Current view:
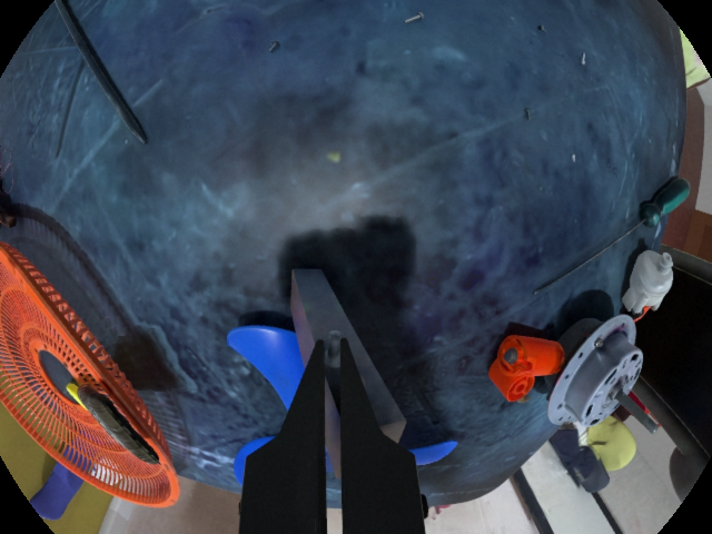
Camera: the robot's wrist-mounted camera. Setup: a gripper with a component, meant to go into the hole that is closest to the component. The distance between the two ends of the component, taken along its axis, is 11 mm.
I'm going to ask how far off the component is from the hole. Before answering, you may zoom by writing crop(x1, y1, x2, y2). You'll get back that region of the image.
crop(280, 300, 400, 420)
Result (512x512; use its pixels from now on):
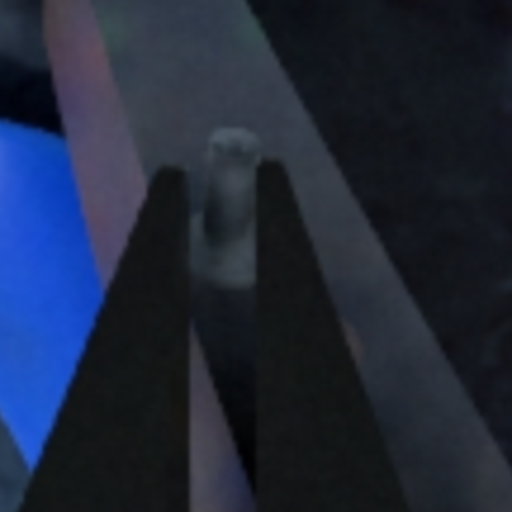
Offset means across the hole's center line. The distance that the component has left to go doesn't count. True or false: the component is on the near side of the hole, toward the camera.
False
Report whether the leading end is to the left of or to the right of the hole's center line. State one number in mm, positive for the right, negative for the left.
-6.2
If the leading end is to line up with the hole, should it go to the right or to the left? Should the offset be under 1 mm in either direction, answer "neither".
right
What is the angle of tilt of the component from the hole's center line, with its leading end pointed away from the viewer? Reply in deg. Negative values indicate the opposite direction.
+6
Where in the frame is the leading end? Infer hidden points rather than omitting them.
[220, 267]
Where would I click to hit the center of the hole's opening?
[309, 345]
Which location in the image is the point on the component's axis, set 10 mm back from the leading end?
[235, 150]
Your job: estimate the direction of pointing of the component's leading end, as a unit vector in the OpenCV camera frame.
[-0.14, 0.90, 0.42]
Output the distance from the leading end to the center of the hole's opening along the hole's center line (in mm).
2.2 mm
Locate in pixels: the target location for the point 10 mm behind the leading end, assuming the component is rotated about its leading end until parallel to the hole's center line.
[235, 140]
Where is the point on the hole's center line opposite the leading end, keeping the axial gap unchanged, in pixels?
[314, 320]
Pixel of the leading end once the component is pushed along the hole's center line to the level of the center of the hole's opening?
[217, 292]
